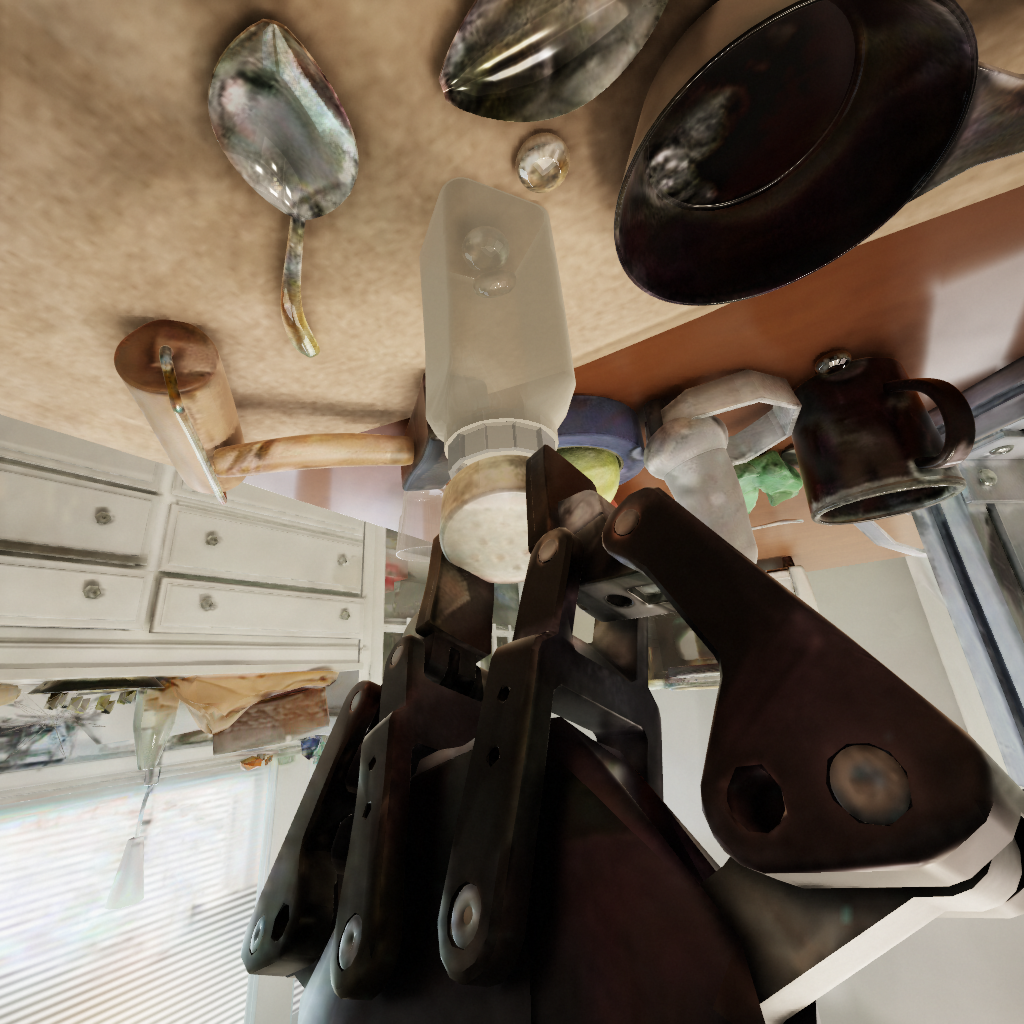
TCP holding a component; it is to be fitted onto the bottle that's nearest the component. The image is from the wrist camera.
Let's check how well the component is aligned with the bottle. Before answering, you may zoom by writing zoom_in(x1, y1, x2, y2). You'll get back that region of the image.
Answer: zoom_in(380, 390, 610, 620)
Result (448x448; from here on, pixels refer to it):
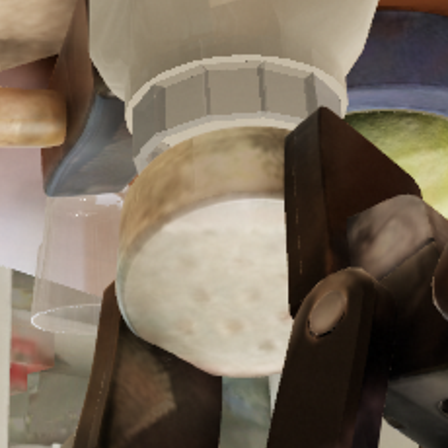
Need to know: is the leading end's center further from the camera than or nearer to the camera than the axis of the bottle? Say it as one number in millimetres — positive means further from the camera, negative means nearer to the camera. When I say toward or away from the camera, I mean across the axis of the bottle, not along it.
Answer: -1.5
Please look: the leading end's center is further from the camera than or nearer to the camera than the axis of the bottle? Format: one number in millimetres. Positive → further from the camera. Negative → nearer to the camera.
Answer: -1.5
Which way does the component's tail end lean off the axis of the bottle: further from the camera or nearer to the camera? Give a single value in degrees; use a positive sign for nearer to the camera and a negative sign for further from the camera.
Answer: 25
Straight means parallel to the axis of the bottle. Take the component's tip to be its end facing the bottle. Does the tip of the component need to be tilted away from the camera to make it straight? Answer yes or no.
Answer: no
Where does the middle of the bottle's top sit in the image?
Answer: (240, 161)
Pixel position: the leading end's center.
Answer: (246, 223)
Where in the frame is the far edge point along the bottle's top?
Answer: (243, 201)
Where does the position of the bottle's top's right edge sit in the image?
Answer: (345, 154)
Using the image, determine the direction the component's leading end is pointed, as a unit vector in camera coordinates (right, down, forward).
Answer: [-0.06, -0.71, 0.70]
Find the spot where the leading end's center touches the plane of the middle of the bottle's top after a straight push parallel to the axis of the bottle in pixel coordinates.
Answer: (241, 157)
